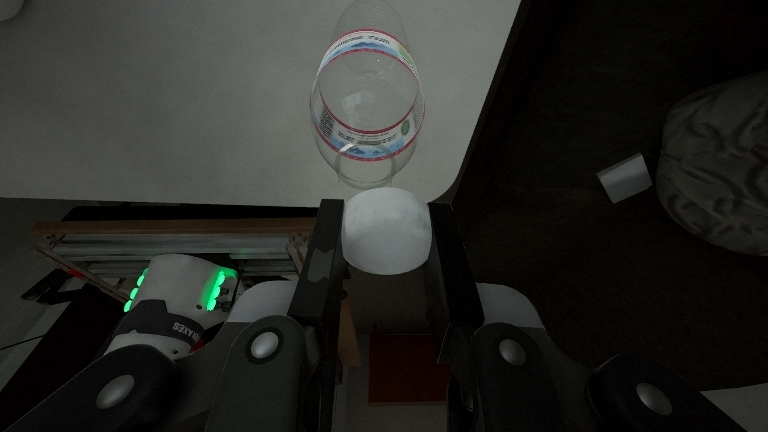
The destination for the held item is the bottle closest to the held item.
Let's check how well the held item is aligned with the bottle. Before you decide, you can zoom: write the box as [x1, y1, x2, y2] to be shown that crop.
[270, 60, 520, 310]
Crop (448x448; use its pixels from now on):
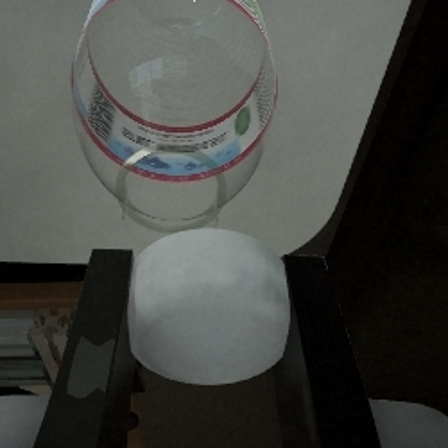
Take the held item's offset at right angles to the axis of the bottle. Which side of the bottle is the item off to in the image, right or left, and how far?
Right, 7.8 mm
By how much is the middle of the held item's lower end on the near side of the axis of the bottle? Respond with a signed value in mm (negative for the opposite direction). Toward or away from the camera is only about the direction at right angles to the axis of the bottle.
11.4
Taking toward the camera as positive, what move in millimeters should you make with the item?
-11.4 mm
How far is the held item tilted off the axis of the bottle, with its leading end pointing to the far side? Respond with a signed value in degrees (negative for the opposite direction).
3
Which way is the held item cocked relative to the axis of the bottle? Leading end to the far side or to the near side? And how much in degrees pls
Far side, 3°
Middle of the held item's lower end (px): [208, 288]
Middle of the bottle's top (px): [170, 221]
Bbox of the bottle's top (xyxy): [122, 183, 217, 254]
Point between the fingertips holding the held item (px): [207, 298]
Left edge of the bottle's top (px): [122, 220]
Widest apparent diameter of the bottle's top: 95 px
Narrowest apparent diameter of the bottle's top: 70 px
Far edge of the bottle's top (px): [171, 254]
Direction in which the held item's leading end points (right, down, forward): [0.01, -0.72, 0.69]
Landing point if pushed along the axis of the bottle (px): [204, 183]
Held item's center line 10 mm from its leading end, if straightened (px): [209, 335]
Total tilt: 4°
